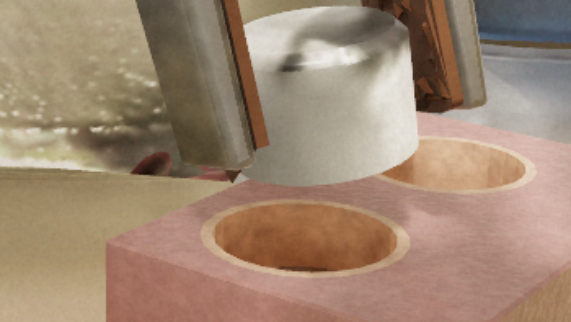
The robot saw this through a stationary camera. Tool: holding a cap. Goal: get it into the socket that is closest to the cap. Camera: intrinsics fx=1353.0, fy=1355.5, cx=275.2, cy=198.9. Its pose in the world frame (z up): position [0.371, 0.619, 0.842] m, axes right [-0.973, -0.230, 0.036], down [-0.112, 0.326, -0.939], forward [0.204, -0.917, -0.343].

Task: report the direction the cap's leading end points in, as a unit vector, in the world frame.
[-0.15, -0.08, -0.99]
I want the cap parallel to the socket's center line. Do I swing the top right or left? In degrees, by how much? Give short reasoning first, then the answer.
Leading end at (325,149)
20 mm back along its center line: (311,29)
If it were straight, that would be at (331,27)
The difference has a component of 20.4 px left
At about 6.45 px/mm, that's 20.4 / 6.45 = 3.2 mm
Its top leans asin(3.2 / 20) = 9° that way, so its leading end points right
Final answer: right, 9°
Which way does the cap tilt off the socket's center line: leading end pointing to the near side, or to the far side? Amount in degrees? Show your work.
If it were straight, the cap would be seen about 72° from end-on
It's seen about 70° from end-on
Its top leans 72 - 70 = 2° to the near side, so its leading end points to the far side
Final answer: far side, 2°
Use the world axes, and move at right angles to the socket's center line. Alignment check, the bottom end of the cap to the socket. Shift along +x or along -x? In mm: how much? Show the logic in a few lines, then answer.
Move right ≈ -2.6 mm, along [-0.98, -0.19, 0.00]
Move to the far side ≈ 2.2 mm, along [0.19, -0.98, 0.00]
x: -2.6 × -0.98 + 2.2 × 0.19 = 3.0 mm
Final answer: +x, 3.0 mm
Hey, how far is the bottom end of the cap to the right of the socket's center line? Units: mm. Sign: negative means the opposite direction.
2.6
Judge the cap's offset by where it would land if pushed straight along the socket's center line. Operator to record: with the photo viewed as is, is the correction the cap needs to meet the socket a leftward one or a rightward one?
Leftward
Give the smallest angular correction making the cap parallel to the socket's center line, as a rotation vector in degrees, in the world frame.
[4, -8, 0]
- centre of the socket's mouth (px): (305,235)
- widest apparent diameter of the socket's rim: 186 px
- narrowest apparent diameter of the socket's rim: 68 px
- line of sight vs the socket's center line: 68°
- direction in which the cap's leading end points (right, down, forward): [0.12, 0.92, 0.38]
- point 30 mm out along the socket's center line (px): (313,59)
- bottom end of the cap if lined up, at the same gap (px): (309,144)
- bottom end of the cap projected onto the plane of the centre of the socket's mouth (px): (320,241)
